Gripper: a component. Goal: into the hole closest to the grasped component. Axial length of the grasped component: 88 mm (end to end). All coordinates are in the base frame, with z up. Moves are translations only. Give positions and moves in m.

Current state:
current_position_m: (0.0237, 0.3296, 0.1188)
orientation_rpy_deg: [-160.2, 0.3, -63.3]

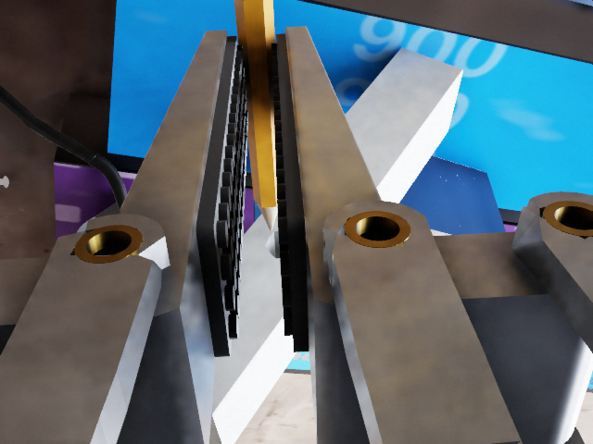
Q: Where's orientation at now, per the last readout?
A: [-160.2, 0.3, -63.3]
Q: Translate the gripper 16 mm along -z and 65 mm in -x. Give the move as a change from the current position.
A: (-0.0650, 0.0000, -0.0160)
